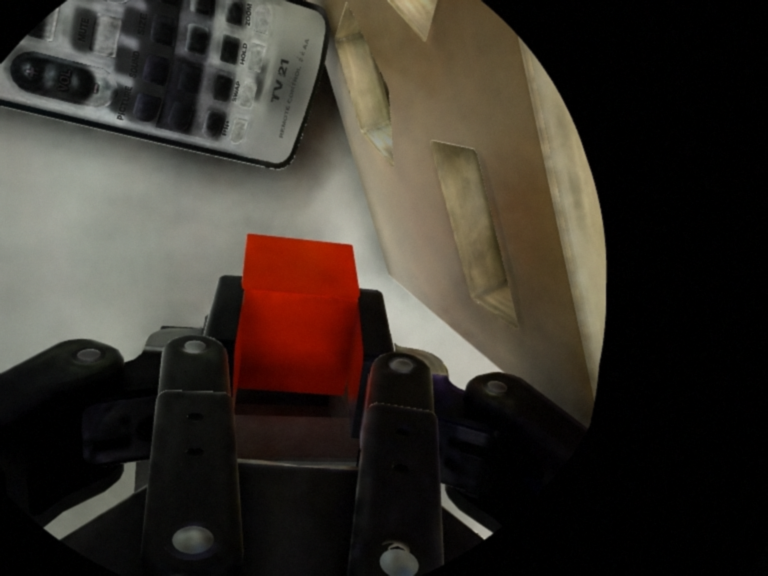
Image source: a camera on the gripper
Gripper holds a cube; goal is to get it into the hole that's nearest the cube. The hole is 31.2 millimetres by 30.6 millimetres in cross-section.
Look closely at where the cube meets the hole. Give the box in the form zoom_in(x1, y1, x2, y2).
zoom_in(160, 230, 400, 470)
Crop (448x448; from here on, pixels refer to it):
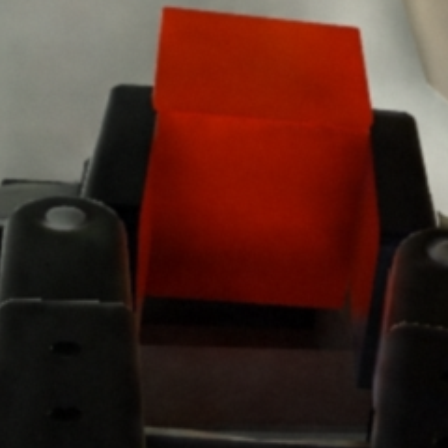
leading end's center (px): (240,240)
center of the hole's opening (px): (234,304)
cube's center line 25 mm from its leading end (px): (261,94)
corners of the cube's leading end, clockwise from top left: (146,176), (331,192), (343,311), (134,296)
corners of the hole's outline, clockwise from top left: (125,261), (320,269), (356,351), (132,344)
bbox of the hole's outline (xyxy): [125, 261, 356, 351]
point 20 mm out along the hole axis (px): (248,173)
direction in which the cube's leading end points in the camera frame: [-0.18, 0.85, 0.49]
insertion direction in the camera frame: [-0.13, 0.97, 0.23]
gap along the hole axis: 8.9 mm
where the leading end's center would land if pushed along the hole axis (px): (234,297)
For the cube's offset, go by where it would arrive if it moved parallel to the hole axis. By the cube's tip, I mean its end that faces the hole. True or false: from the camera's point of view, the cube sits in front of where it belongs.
False
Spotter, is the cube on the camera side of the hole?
No
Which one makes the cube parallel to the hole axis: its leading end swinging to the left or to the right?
right
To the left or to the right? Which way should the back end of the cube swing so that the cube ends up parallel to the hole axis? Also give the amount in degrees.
left, 2°
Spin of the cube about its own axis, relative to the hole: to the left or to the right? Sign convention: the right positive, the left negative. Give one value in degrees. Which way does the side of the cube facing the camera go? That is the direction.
-4
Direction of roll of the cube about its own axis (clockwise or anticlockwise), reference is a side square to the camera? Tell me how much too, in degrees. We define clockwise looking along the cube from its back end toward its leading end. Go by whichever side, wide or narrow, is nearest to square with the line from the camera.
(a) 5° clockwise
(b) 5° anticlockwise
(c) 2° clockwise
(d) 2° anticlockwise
b
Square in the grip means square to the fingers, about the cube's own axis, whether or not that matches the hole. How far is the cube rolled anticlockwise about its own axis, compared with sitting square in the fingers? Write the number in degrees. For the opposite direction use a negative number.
2
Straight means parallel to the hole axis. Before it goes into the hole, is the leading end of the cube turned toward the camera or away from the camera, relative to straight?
away
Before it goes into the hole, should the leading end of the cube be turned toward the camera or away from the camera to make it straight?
toward
